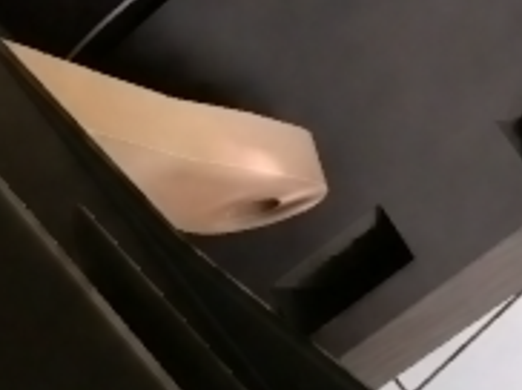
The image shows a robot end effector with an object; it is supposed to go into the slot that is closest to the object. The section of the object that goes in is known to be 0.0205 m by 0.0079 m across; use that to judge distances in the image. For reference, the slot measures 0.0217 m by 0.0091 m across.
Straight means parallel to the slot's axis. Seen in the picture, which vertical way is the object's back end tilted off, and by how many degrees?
Up, 5°

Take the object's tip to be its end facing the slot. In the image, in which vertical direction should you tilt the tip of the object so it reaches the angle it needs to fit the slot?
Up

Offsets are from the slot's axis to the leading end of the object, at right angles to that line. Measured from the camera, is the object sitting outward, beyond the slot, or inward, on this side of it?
Outward

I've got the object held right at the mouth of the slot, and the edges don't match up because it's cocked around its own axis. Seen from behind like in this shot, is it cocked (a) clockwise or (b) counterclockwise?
a

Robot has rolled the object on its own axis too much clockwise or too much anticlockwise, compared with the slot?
clockwise

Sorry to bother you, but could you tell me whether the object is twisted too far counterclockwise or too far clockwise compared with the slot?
Clockwise

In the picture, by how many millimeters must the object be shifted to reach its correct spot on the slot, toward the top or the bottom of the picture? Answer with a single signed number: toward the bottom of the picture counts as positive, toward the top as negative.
+10.9 mm
